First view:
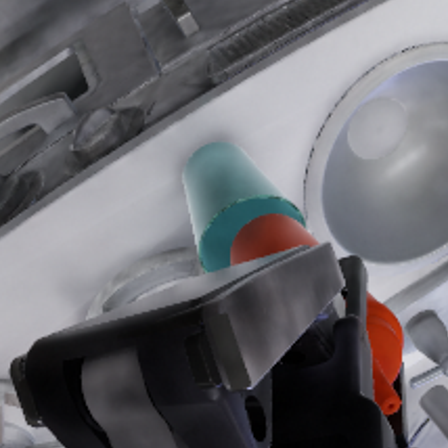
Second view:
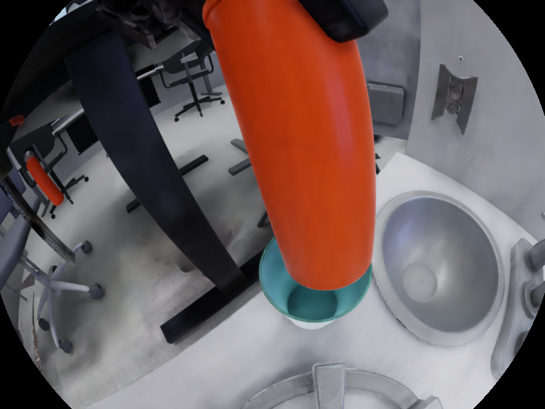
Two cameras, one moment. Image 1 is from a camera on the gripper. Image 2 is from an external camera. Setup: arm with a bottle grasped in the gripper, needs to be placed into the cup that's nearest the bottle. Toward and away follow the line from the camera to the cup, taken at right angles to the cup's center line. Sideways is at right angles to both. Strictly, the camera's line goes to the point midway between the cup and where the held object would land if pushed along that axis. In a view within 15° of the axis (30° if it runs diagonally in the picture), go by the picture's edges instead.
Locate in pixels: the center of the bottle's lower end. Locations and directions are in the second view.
[328, 253]
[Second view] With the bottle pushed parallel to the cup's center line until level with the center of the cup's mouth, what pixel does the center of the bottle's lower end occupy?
[326, 261]
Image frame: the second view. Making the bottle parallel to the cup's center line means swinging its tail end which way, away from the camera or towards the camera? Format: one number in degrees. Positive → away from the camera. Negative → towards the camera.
-12
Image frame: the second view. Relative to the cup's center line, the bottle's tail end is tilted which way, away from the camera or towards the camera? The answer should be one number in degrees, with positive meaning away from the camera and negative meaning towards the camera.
12
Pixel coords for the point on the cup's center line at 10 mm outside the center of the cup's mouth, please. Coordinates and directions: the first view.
[261, 258]
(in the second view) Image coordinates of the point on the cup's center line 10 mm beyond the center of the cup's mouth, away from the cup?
[316, 253]
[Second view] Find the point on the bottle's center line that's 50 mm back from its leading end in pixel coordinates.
[306, 121]
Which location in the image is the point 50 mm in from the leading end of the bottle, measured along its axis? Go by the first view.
[308, 303]
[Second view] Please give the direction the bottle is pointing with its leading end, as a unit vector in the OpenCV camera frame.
[0.26, 0.82, 0.50]
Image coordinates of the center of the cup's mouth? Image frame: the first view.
[254, 244]
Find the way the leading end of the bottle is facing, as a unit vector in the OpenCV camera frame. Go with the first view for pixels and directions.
[-0.28, -0.25, 0.93]
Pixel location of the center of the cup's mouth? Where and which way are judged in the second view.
[315, 265]
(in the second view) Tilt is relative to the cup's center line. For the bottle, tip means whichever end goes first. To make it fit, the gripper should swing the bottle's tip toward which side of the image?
Left
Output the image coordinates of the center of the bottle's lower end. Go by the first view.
[270, 252]
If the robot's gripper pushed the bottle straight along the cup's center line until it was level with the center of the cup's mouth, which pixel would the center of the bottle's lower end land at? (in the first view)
[265, 243]
